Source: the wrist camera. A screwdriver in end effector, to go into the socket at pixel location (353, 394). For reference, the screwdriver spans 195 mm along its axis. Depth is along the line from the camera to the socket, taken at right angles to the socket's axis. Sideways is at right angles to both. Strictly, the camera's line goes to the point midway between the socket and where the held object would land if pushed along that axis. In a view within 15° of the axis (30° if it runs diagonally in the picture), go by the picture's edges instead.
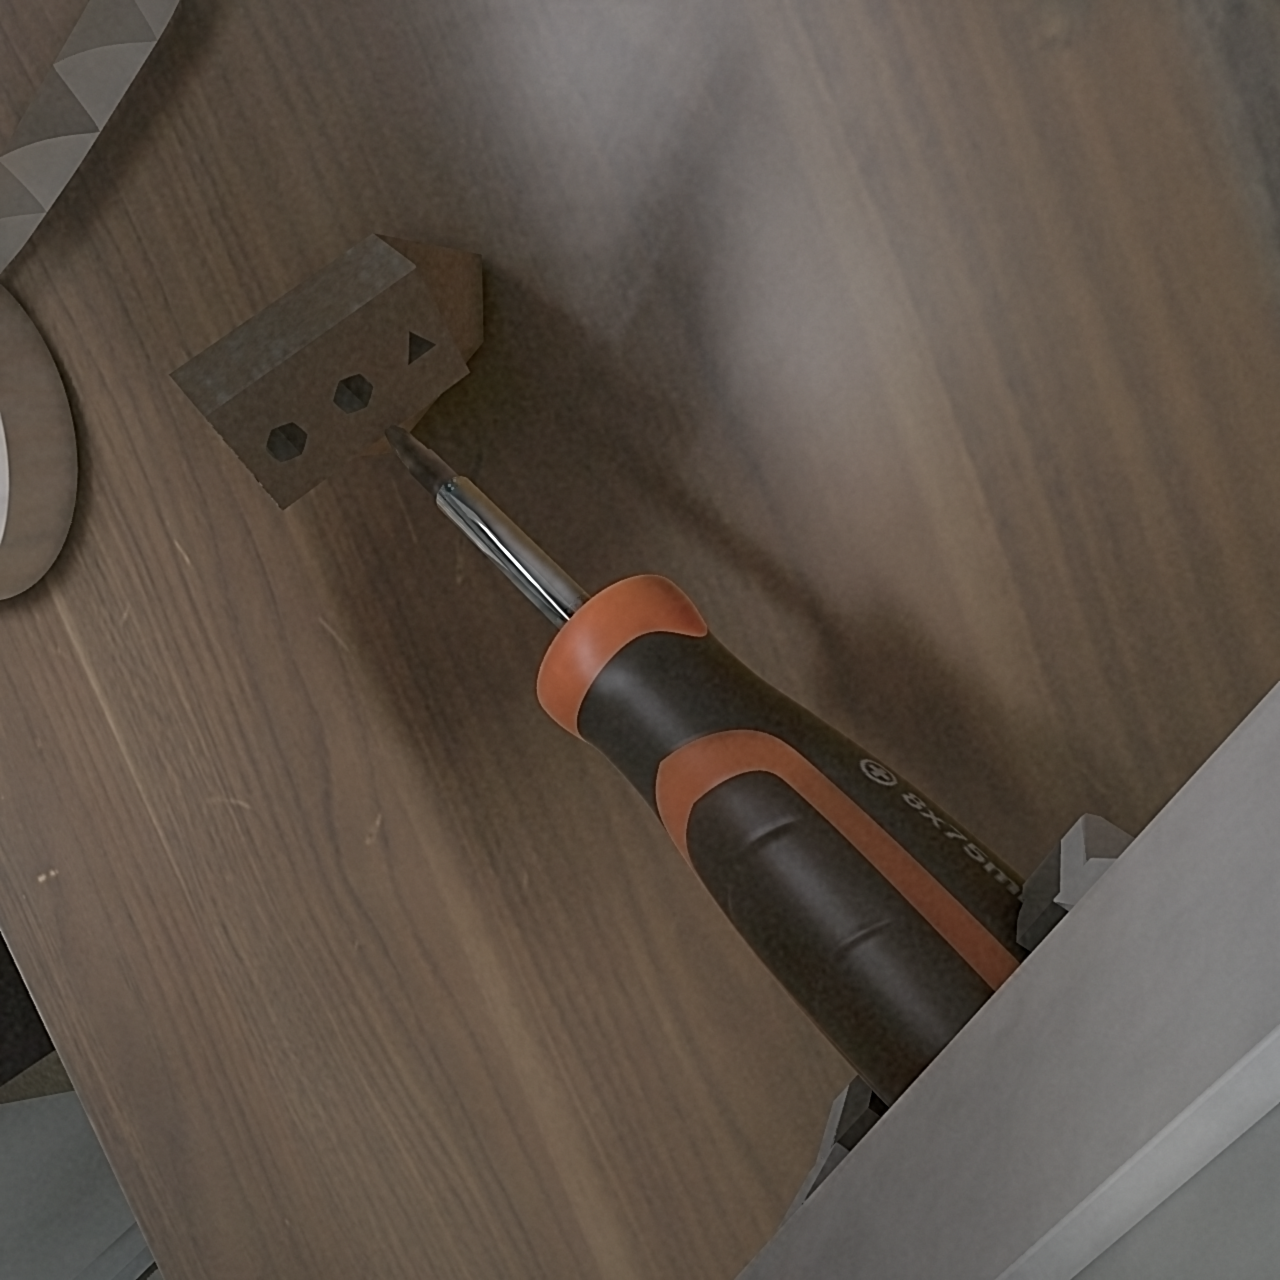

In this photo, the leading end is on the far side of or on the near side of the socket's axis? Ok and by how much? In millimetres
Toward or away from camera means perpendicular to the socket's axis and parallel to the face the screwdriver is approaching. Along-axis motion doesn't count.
Far side, 6.7 mm
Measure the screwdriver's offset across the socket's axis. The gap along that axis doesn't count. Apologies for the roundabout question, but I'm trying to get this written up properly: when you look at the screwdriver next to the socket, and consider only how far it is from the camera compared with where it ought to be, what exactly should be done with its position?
Move it closer to the camera
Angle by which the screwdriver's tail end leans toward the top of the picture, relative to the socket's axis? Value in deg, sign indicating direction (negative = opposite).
0
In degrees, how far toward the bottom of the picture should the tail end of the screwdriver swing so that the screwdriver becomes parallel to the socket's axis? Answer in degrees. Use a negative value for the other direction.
0
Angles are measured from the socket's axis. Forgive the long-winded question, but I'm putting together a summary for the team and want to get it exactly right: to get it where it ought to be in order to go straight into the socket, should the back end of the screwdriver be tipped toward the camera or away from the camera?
Toward
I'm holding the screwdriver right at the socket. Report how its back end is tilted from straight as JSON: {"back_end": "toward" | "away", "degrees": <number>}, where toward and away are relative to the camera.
{"back_end": "away", "degrees": 6}
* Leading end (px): (389, 430)
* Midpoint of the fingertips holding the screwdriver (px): (1000, 988)
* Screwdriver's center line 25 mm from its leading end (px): (454, 494)
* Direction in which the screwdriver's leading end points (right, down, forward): [-0.64, -0.61, 0.46]
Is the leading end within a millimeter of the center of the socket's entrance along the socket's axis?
No
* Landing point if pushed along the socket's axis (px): (371, 413)
